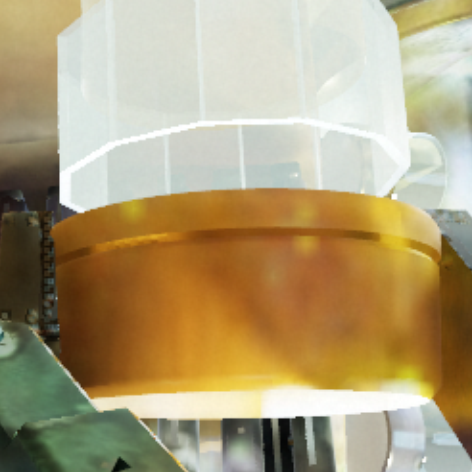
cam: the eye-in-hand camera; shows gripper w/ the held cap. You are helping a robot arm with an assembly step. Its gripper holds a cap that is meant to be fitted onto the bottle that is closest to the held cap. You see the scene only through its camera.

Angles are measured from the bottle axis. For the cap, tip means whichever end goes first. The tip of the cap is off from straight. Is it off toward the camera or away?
toward
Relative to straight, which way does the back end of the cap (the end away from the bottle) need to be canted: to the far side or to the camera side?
Camera side
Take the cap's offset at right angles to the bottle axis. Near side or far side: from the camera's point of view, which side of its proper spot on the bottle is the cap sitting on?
Far side
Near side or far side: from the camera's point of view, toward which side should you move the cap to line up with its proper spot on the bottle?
Near side
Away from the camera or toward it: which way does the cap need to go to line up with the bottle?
toward
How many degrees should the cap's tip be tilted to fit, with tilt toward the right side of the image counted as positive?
-2°
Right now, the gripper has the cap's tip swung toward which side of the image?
Right
